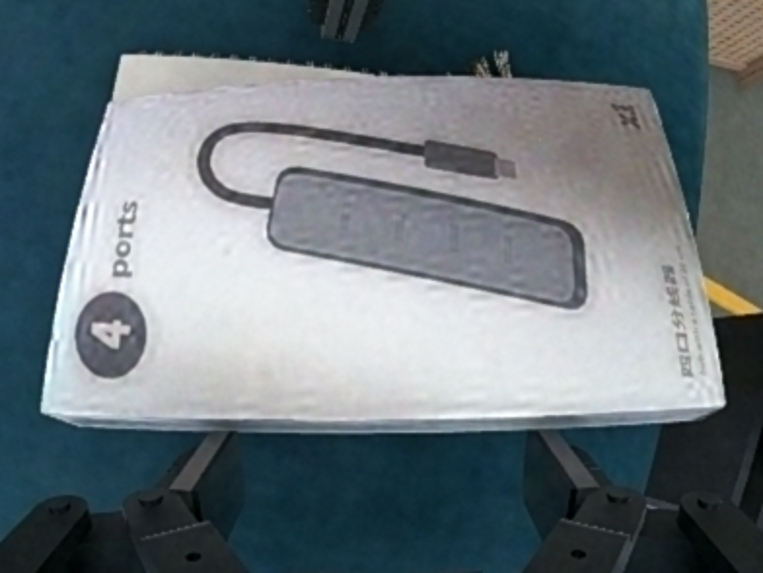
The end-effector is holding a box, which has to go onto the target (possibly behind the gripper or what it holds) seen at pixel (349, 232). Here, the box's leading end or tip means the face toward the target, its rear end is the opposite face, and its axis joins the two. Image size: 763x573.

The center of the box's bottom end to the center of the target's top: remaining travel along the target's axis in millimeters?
Hard to tell from this far: about 49 to 73 mm. A closer look would settle it.
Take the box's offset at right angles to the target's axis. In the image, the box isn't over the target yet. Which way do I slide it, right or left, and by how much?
Left, 1.7 mm
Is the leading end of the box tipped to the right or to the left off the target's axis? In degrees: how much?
Right, 15°
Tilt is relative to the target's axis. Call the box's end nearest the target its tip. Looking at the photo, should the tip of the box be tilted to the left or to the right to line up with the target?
To the left.
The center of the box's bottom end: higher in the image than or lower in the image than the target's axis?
Lower
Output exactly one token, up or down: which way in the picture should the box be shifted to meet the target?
up
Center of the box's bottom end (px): [387, 254]
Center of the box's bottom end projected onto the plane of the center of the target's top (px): [352, 280]
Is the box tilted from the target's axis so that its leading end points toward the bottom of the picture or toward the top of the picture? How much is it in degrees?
Down, 15°
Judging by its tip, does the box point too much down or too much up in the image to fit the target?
down
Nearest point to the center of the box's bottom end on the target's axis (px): [381, 192]
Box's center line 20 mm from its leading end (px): [386, 222]
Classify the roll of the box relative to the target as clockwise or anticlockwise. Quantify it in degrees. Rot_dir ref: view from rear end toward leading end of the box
Anticlockwise, 1°
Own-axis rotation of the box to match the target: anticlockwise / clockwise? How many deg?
Clockwise, 1°
